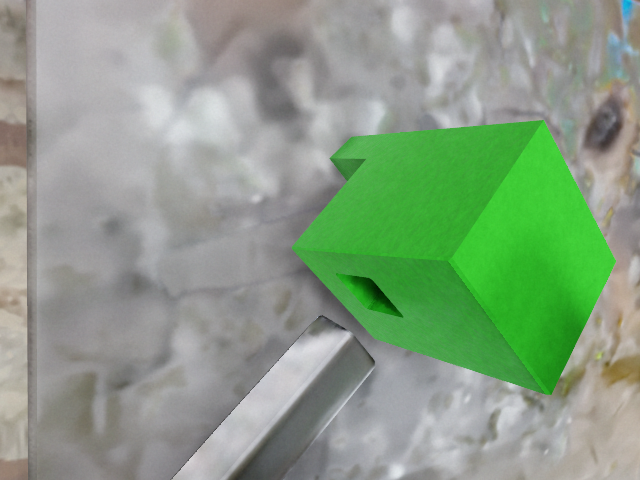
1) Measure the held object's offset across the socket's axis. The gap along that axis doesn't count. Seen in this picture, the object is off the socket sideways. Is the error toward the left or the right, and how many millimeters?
Toward the right, 2.5 mm
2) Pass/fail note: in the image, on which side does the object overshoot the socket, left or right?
Right
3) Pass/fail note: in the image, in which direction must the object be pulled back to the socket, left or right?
Left
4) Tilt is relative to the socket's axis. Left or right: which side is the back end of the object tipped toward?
Left
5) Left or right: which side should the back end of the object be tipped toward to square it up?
Right
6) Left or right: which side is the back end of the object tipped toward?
Left
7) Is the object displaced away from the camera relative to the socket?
No
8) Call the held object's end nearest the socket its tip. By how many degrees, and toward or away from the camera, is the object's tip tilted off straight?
4 degrees, toward the camera.
